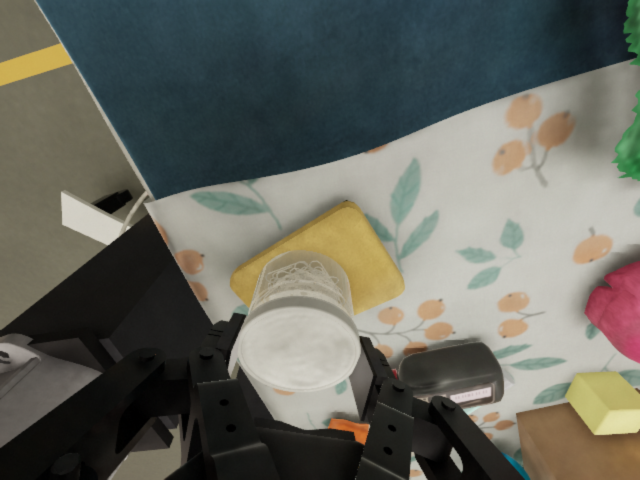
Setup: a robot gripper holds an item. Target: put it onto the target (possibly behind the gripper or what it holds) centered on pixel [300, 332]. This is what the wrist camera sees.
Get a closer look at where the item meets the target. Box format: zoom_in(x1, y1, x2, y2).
zoom_in(200, 230, 400, 430)
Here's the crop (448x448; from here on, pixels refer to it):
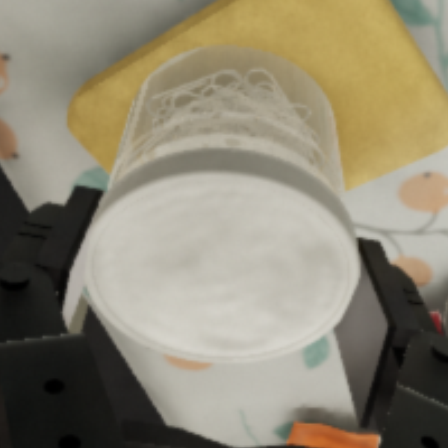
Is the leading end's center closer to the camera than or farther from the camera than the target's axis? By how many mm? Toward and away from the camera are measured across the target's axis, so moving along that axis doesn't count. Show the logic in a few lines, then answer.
Leading end at [223, 250], target at [224, 228]
Gap along the axis ≈ 6.8 mm
Pushed straight on, it lands at [225, 228]
Its miss has a component of 0.5 px closer to the camera
Scale that way ≈ 3.01 px/mm
Offset = 0.5 / 3.01 = 0.2 mm
Final answer: 0.2 mm closer
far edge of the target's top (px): [218, 308]
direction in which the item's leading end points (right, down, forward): [0.01, -0.49, 0.87]
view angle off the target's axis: 47°
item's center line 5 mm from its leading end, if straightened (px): [222, 268]
